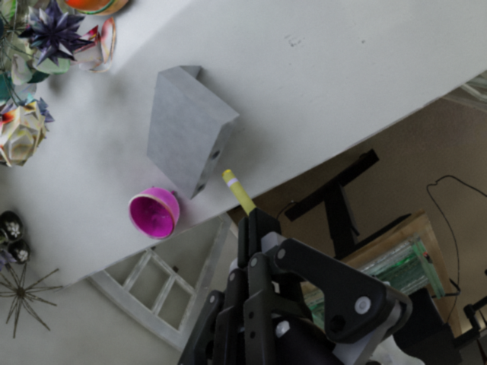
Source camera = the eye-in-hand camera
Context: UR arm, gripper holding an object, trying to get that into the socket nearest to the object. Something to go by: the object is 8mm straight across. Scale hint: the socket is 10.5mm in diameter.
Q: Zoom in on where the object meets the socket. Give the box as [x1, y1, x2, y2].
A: [180, 130, 280, 230]
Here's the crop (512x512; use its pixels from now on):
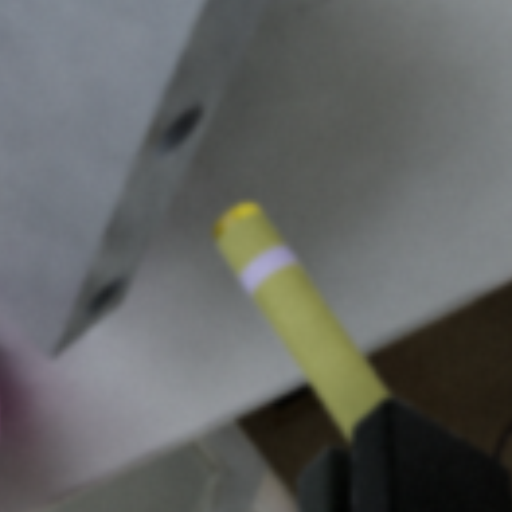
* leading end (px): (233, 218)
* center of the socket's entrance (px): (178, 131)
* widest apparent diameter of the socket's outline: 74 px
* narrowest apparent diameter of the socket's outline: 19 px
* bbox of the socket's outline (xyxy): [153, 103, 204, 159]
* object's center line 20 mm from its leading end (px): (311, 332)
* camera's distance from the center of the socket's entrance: 17.8 cm
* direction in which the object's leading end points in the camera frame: [-0.55, -0.78, 0.31]
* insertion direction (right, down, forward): [-0.73, -0.67, 0.10]
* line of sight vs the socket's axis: 74.9°
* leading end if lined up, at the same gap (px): (250, 197)
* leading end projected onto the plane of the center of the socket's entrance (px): (162, 153)
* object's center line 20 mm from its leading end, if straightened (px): (338, 315)

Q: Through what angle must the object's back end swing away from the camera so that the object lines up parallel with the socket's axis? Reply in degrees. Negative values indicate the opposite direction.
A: +12.3

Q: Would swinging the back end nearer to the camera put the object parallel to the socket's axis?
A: no

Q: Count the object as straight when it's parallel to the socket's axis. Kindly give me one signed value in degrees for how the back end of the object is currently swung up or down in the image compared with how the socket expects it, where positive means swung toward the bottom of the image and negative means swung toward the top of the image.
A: +11.8°

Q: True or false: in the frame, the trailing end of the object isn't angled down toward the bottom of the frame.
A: False
